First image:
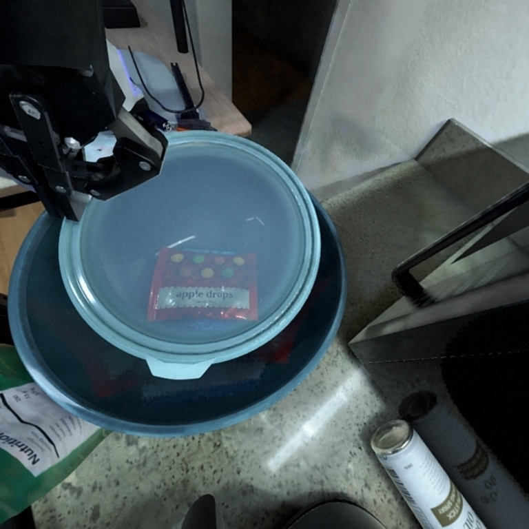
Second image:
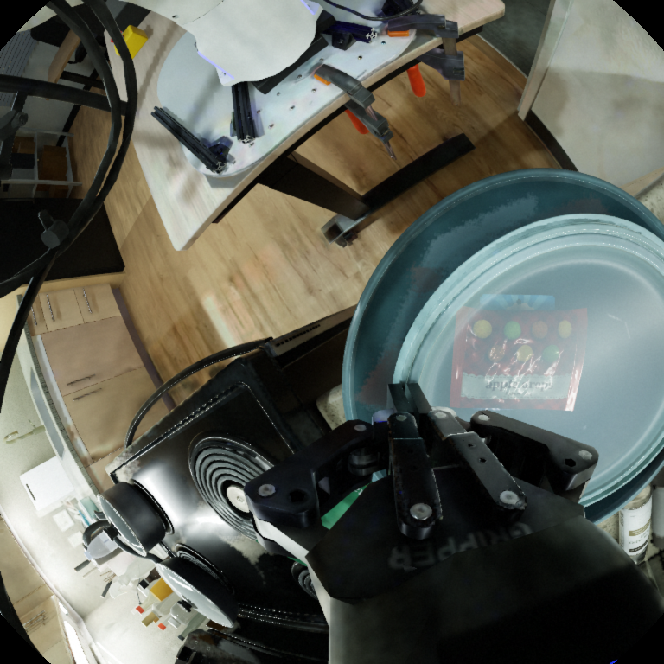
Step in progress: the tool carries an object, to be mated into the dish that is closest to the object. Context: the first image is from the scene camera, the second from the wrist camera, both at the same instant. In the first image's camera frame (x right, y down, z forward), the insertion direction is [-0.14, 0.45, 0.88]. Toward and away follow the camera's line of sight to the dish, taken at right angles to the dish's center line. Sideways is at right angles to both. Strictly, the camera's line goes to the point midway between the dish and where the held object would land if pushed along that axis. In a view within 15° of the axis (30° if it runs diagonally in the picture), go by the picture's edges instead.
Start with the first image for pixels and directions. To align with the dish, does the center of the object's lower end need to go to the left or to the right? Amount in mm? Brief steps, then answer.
Leading end at [200, 237], dish at [202, 246]
Gap along the axis ≈ 15.0 mm
Pushed straight in, it lands at [202, 246]
Its miss has a component of 0.1 px to the right
Scale that way ≈ 1.06 px/mm
Offset = 0.1 / 1.06 = 0.1 mm
Answer: Left, 0.1 mm
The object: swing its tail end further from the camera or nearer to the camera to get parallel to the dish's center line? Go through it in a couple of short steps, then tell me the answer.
If it were straight, the object would be seen about 35° from end-on
It's seen about 24° from end-on
Its tail end leans 35 - 24 = 11° nearer to the camera, so its leading end points further from the camera
Answer: Further
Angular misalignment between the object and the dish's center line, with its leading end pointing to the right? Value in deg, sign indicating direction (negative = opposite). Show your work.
Leading end at [200, 237]
10 mm back along its center line: [198, 233]
If it were straight, that would be at [199, 231]
The difference has a component of 0.6 px to the left
At about 1.18 px/mm, that's 0.6 / 1.18 = 0.5 mm
Its tail end leans asin(0.5 / 10) = 3° that way, so its leading end points to the right
Answer: +3
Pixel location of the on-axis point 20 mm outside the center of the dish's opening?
[199, 234]
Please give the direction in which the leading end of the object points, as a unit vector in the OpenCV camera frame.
[-0.15, 0.28, 0.95]
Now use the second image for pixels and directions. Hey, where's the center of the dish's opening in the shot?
[553, 400]
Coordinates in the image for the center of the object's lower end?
[559, 410]
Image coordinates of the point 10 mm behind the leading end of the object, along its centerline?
[563, 420]
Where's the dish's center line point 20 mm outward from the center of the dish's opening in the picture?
[562, 413]
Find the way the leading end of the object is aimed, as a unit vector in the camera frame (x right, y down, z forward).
[0.36, -0.38, 0.85]
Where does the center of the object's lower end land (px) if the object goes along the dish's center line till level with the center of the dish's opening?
[553, 400]
